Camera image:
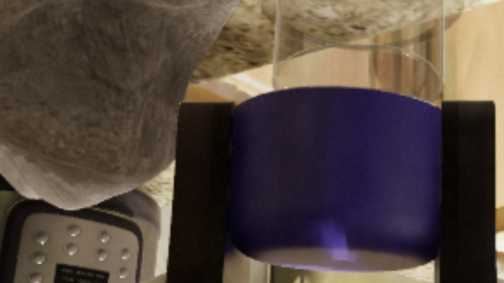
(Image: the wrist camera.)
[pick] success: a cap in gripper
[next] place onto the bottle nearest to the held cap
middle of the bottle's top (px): [357, 87]
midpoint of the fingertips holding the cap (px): [340, 119]
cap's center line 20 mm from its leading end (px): [336, 260]
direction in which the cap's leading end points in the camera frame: [0.04, -0.97, 0.26]
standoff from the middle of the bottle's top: 6.3 mm
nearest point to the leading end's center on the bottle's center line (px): [356, 127]
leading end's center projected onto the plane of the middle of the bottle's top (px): [344, 79]
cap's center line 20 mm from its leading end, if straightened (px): [337, 258]

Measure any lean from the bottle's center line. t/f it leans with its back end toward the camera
false

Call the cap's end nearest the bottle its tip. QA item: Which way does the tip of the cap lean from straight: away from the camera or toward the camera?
The tip leans 4° toward the camera.

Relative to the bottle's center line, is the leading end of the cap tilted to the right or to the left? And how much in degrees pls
right, 1°

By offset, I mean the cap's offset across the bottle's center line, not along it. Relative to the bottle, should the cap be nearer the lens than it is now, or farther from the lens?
Farther

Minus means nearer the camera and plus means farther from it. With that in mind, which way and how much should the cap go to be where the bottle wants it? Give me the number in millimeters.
+2.5 mm
